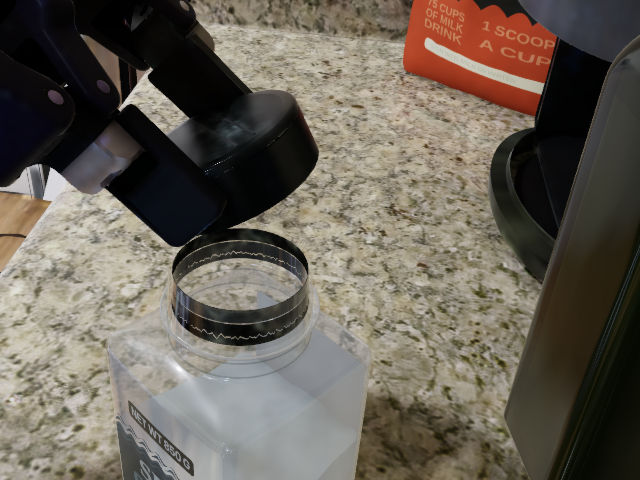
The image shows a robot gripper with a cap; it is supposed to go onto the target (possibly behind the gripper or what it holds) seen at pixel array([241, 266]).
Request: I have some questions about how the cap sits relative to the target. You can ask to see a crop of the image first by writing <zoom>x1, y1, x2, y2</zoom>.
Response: <zoom>80, 60, 420, 400</zoom>
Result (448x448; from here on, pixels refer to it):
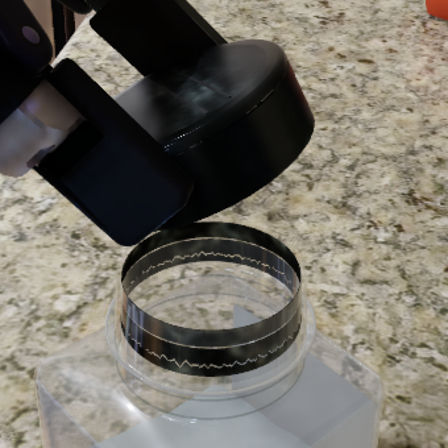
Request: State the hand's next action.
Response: Tilt the cap's tail end 26° to the right and 7° nearer to the camera, pivoting on its lower end. Move the cap 2.3 mm nearer to the camera. Then push it straight on.
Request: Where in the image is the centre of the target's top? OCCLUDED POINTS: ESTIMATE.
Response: (212, 271)
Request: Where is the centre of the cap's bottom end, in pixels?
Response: (211, 164)
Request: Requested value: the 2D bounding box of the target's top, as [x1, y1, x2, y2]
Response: [115, 218, 306, 333]
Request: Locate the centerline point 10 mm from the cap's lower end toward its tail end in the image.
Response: (192, 129)
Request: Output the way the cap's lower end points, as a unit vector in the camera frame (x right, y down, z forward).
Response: [0.39, 0.79, 0.47]
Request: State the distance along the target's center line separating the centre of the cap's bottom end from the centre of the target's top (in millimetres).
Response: 30.6 mm
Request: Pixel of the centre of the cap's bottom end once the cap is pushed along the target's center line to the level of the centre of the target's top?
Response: (210, 266)
